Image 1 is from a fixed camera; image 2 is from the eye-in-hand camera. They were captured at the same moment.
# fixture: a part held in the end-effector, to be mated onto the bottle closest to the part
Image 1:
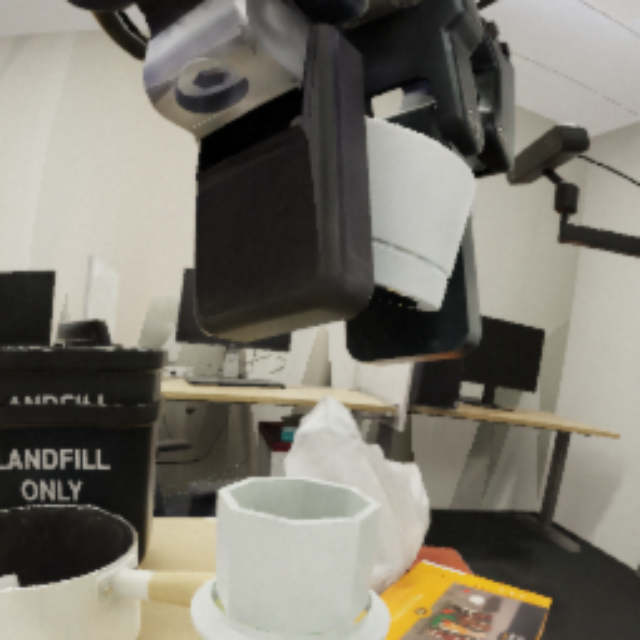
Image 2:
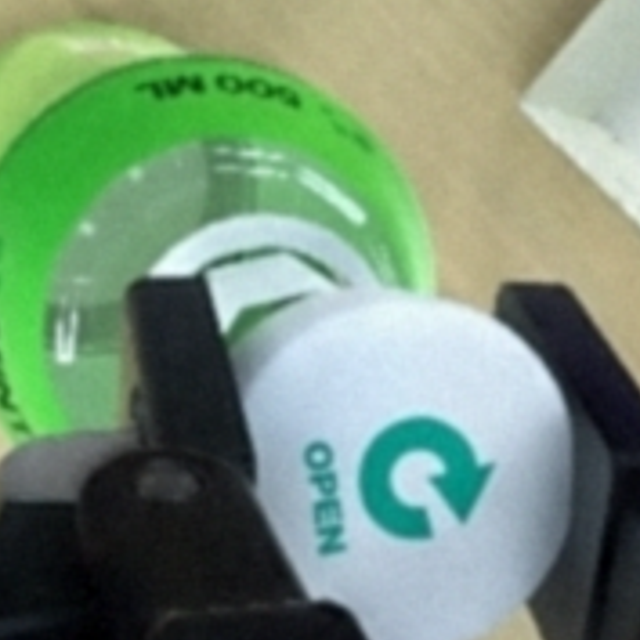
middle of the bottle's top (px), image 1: (298, 496)
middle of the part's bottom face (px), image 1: (337, 283)
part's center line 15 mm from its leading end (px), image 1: (367, 188)
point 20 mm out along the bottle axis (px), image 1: (312, 362)
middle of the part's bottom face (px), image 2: (355, 452)
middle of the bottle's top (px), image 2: (297, 390)
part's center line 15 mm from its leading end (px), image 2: (390, 471)
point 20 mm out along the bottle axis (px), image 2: (343, 435)
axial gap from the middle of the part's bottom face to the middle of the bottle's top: 31.7 mm
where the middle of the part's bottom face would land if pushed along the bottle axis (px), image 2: (280, 378)
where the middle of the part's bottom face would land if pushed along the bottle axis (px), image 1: (313, 496)
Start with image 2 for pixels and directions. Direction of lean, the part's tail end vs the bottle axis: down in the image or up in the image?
up
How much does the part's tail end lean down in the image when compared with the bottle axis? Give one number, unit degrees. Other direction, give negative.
-9
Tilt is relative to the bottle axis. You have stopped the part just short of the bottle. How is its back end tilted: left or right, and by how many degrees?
Left, 4°
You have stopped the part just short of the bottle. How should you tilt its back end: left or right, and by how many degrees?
Right, 4°
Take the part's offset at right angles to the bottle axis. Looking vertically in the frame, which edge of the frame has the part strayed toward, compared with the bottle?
The top edge
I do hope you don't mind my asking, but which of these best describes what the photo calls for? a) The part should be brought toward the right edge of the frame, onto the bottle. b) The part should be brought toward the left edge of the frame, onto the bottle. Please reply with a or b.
a
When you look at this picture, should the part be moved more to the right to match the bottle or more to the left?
right
